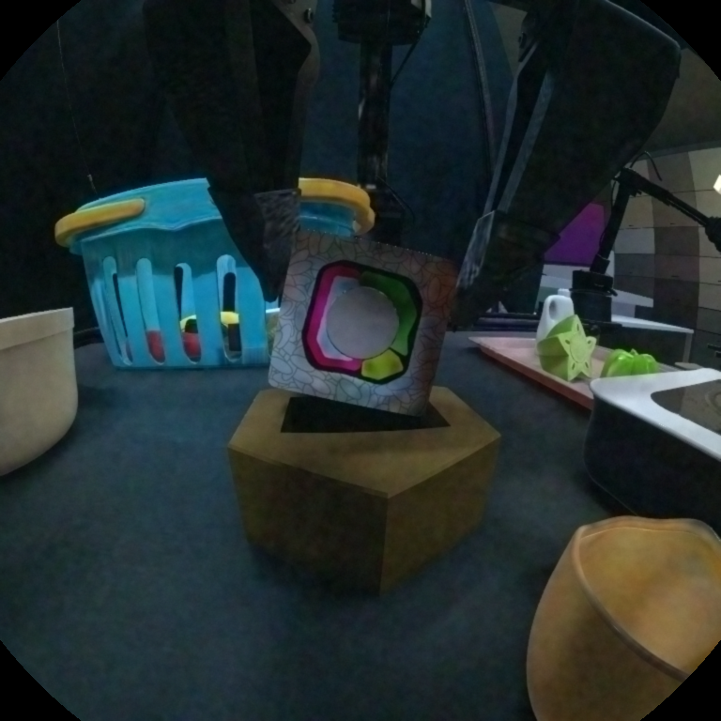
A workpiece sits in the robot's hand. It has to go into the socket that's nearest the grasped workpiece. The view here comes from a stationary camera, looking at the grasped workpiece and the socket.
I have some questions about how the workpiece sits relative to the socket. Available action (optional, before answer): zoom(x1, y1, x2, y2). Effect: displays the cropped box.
zoom(140, 180, 510, 550)
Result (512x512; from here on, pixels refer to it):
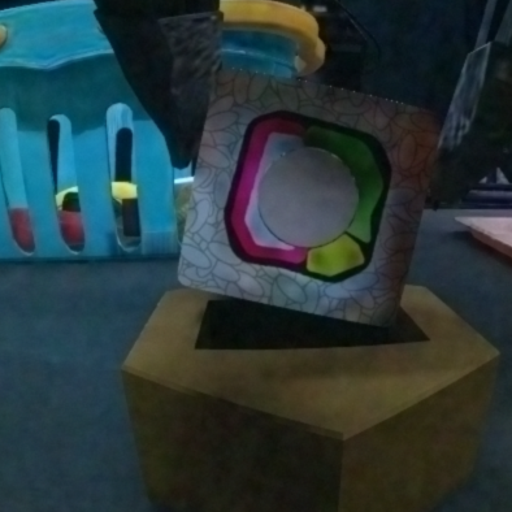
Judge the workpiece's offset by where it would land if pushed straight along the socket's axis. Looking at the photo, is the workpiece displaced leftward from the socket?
Yes
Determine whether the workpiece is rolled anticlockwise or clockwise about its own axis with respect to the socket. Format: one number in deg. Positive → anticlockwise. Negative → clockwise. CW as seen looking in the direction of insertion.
-7
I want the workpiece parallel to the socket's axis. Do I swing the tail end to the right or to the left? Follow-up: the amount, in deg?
left, 11 deg
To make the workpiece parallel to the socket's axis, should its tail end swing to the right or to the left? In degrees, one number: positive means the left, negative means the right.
11
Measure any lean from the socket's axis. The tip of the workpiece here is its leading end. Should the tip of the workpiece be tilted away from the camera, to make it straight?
Yes
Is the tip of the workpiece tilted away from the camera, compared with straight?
No
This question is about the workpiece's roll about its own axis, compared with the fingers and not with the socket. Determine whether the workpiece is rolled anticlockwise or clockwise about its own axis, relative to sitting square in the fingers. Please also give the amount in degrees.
anticlockwise, 8 deg
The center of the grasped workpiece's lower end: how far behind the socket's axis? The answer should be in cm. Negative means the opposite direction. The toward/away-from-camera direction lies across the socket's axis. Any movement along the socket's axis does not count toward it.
0.34
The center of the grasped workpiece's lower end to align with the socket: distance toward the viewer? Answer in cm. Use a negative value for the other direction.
0.34
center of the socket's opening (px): [308, 319]
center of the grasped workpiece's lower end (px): [287, 292]
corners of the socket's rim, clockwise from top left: [208, 299], [391, 295], [431, 341], [193, 350]
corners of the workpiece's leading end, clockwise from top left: [175, 284], [204, 261], [374, 296], [393, 329]
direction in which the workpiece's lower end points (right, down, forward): [-0.21, 0.97, 0.15]
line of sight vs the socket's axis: 67 deg
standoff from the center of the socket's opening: 0.41 cm
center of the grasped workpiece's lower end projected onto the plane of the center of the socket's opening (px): [287, 312]
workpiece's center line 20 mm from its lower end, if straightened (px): [288, 184]
